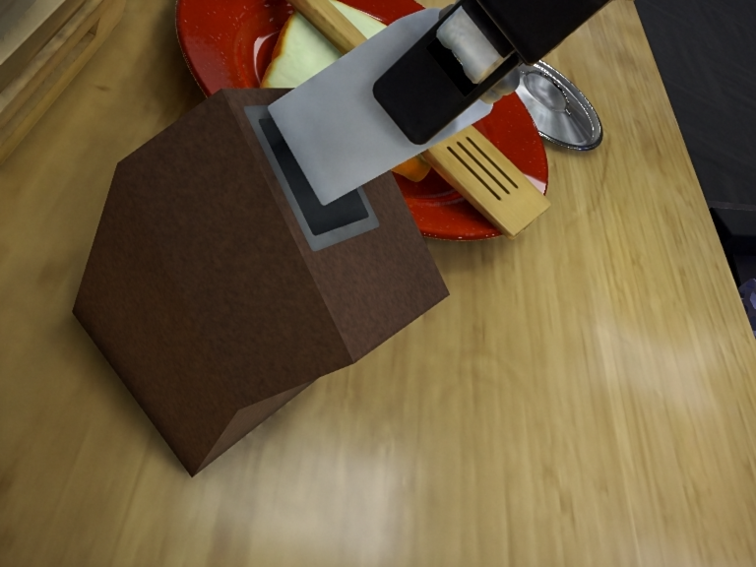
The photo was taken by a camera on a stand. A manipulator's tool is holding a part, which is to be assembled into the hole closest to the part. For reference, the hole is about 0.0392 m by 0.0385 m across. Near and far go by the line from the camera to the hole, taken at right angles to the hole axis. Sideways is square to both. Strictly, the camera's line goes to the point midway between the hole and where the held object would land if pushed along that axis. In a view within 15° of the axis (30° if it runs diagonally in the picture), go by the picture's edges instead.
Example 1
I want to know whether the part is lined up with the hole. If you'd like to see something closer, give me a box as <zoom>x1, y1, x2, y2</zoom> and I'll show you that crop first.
<zoom>150, 0, 470, 320</zoom>
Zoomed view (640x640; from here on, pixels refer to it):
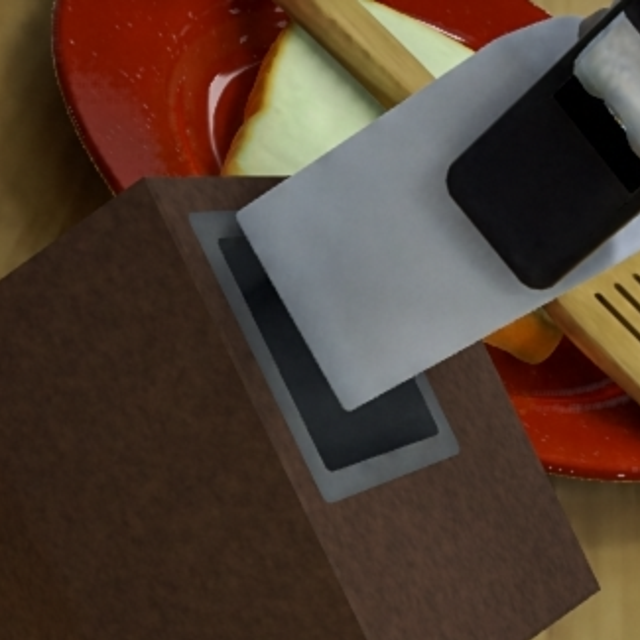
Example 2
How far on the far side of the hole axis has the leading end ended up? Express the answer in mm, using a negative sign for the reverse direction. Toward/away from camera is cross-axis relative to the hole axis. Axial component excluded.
5
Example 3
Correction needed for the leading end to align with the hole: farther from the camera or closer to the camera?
closer
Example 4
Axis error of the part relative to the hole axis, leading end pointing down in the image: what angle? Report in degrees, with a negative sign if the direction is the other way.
0
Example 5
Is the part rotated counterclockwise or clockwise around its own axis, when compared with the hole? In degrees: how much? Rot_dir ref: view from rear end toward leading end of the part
7° counterclockwise
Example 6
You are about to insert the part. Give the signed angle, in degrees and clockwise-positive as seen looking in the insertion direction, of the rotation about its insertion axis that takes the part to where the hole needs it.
+7°
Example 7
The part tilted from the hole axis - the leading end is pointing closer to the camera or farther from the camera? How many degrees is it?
1° closer
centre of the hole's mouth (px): [336, 343]
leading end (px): [336, 295]
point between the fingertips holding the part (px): [537, 215]
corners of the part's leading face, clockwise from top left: [231, 214], [329, 187], [427, 365], [344, 414]
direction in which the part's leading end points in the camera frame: [-0.79, 0.37, 0.48]
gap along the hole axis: 2 mm
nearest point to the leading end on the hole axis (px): [345, 337]
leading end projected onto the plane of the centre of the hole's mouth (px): [327, 300]
